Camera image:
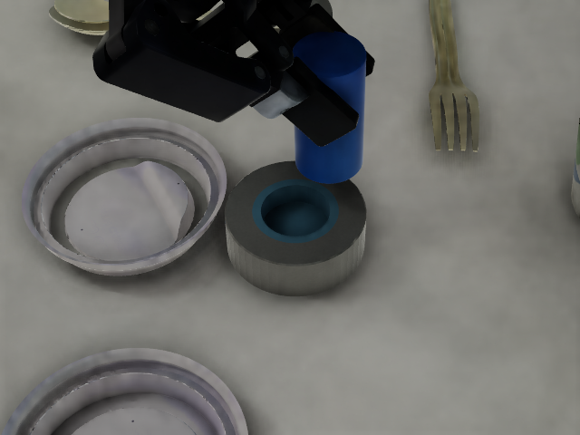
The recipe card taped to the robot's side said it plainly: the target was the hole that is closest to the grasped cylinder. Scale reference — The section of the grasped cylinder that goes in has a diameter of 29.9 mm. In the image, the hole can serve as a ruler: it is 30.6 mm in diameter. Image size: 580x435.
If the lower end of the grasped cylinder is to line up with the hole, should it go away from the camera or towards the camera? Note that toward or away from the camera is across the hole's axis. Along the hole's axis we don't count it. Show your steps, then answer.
Bottom at (329, 160), hole at (295, 210)
Gap along the axis ≈ 16.0 mm
Pushed straight in, it lands at (328, 185)
Its miss has a component of 25.2 px away from the camera
Scale that way ≈ 1.65 px/mm
Offset = 25.2 / 1.65 = 15.3 mm
Answer: Towards
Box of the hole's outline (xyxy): [260, 185, 330, 236]
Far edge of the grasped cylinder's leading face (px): (328, 136)
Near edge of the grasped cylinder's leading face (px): (329, 184)
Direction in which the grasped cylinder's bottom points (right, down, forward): [0.02, 0.67, 0.74]
